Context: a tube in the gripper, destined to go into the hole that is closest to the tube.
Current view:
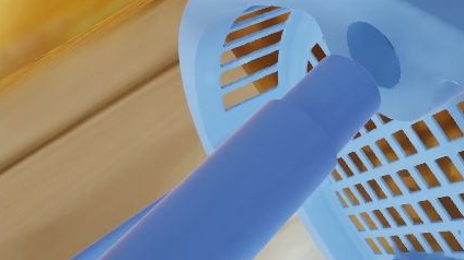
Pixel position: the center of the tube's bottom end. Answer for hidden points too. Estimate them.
[351, 83]
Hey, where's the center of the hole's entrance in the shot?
[372, 55]
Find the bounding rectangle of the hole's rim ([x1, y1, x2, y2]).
[346, 21, 400, 88]
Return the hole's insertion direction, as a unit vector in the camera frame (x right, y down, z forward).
[0.74, -0.55, 0.38]
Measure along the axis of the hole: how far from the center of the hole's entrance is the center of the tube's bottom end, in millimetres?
10 mm
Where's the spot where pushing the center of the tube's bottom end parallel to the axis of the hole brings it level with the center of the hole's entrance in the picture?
[380, 63]
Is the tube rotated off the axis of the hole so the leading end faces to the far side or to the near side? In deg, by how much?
Far side, 6°
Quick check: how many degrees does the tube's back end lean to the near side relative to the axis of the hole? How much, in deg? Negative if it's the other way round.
6
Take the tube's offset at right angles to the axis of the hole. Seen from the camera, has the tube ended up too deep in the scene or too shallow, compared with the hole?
Too shallow
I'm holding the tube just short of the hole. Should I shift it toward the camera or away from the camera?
I should shift it away from the camera.
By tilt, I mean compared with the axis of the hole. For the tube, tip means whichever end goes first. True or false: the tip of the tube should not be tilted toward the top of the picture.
True
